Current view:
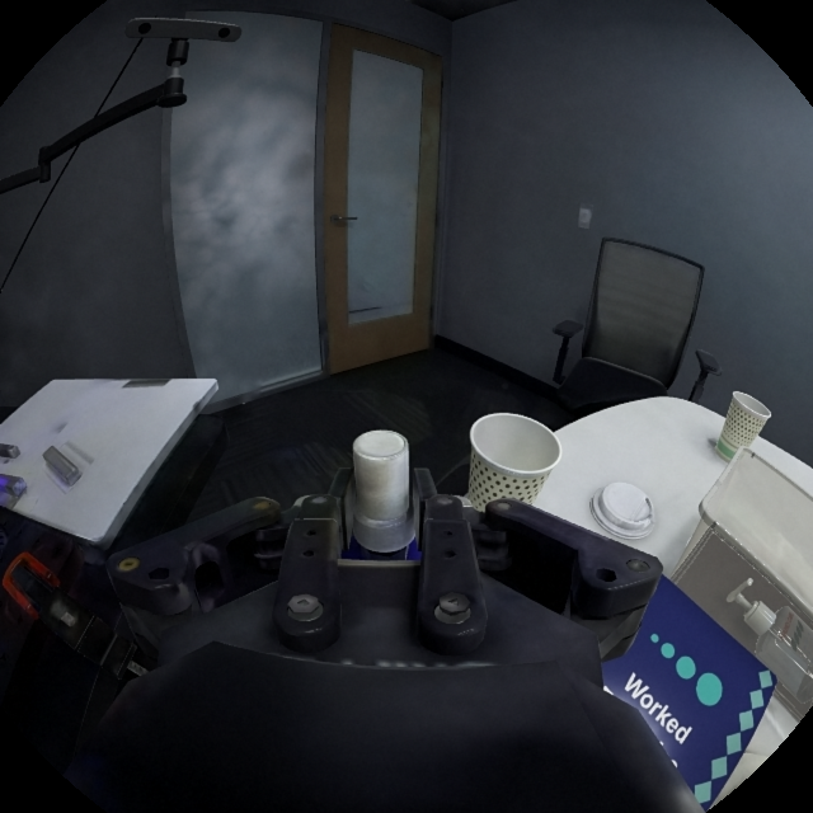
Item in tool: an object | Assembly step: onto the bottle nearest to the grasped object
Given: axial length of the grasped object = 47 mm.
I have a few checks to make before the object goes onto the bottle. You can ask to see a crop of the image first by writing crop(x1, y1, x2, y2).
crop(300, 420, 490, 610)
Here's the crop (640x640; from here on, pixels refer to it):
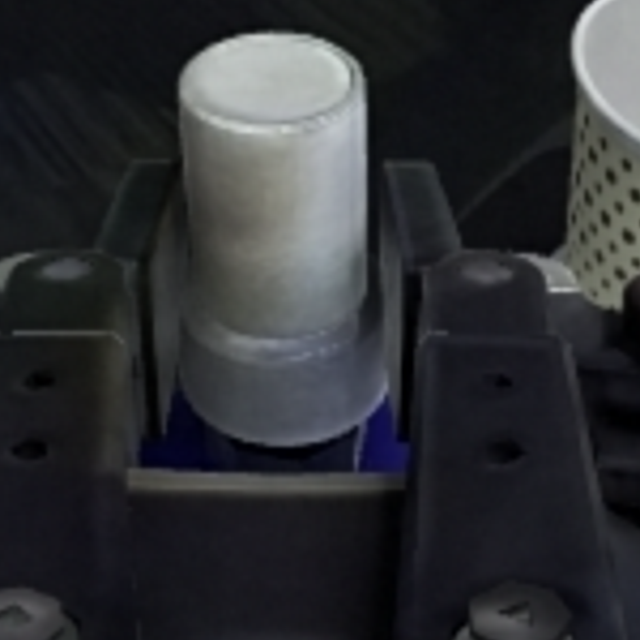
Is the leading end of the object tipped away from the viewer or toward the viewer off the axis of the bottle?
toward
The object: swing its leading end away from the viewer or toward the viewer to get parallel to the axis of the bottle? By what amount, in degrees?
away, 5.2 degrees
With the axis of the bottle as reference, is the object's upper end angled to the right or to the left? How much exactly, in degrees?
left, 1.7 degrees
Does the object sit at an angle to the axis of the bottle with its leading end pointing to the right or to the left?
right
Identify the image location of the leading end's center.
(285,368)
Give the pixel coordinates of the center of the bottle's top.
(286,395)
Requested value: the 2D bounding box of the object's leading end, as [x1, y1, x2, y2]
[180, 299, 391, 447]
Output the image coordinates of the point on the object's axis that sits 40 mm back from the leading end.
(274,127)
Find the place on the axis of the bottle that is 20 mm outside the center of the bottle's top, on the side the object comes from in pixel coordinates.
(285,299)
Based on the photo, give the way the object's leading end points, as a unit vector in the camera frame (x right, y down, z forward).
[0.00, 0.90, 0.43]
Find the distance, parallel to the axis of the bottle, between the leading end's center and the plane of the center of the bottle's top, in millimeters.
5.6 mm
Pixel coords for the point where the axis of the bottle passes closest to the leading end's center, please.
(285,370)
